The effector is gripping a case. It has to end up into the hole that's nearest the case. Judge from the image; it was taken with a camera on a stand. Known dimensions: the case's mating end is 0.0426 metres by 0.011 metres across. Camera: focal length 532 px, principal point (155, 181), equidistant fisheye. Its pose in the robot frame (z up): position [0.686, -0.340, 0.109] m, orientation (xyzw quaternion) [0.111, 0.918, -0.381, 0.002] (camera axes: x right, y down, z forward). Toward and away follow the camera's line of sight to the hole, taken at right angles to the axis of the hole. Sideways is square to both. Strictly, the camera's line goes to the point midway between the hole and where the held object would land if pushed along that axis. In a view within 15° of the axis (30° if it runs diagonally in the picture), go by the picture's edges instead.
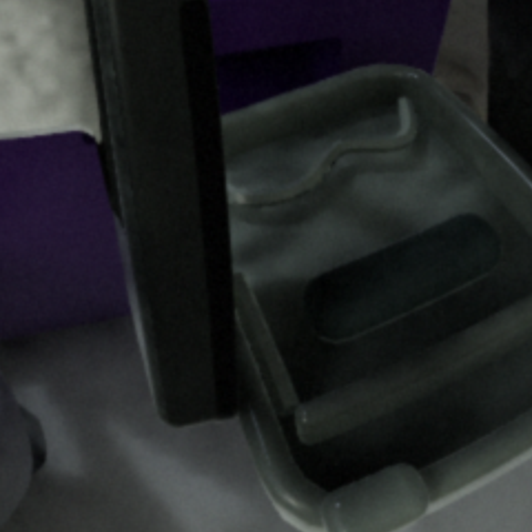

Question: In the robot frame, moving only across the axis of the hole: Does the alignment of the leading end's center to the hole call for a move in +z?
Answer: yes
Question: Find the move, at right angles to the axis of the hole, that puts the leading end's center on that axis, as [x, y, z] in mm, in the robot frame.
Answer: [8.3, 0.0, 1.6]
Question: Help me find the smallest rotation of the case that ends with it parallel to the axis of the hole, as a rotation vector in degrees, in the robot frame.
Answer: [-4, 0, 0]
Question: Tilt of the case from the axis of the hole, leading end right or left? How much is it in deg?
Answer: left, 2.3°
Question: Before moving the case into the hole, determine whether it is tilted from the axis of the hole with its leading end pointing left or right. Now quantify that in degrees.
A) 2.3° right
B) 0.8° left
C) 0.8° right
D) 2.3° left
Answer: D
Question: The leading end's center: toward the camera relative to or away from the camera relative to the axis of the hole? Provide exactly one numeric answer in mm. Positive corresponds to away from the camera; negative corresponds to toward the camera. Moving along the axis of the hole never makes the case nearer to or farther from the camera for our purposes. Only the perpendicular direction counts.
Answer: 4.9
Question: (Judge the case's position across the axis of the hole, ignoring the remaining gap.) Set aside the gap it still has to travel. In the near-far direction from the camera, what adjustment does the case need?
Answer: Move it nearer the camera.
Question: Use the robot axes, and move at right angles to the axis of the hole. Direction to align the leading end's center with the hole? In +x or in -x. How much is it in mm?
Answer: +x, 8.3 mm
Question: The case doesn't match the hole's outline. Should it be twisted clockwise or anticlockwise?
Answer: clockwise
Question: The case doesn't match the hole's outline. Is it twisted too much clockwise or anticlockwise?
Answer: anticlockwise
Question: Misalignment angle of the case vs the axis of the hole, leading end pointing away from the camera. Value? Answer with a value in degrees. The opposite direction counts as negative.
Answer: 3.8
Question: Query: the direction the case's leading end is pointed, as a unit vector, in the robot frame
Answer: [0.01, -1.00, -0.08]
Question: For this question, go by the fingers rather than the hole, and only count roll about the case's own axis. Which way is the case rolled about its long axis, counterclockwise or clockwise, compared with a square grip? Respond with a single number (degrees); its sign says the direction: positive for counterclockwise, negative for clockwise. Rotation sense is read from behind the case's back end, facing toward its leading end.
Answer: 11.0
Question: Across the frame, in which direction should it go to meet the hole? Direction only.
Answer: left
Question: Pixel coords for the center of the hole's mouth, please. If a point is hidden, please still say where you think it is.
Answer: (215, 89)
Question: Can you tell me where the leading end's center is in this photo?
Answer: (284, 120)
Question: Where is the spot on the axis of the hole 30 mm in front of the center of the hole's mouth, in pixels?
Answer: (287, 233)
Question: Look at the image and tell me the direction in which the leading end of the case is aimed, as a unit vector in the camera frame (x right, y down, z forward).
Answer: [-0.20, -0.63, 0.75]
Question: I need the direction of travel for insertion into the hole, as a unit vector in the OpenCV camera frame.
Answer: [-0.20, -0.68, 0.70]
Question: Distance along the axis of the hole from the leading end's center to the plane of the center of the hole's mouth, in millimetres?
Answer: 8.6 mm
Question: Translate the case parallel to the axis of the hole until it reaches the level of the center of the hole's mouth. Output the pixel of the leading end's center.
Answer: (264, 88)
